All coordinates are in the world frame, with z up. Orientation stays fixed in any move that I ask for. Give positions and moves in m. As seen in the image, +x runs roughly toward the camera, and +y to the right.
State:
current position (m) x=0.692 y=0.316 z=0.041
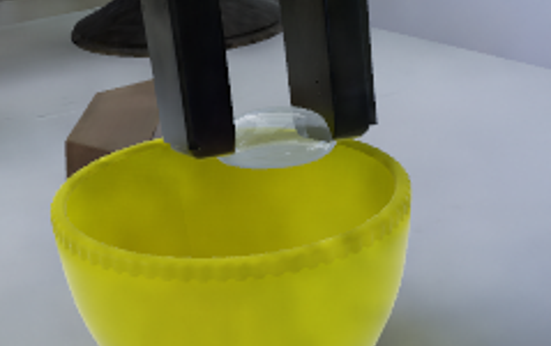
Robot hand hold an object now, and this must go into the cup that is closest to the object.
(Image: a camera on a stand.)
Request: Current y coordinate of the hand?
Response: 0.316 m

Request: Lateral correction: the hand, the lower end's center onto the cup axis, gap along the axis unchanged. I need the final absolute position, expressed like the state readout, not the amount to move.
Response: x=0.693 y=0.308 z=0.041

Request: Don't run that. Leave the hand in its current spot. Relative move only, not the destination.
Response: x=0.000 y=0.000 z=0.000
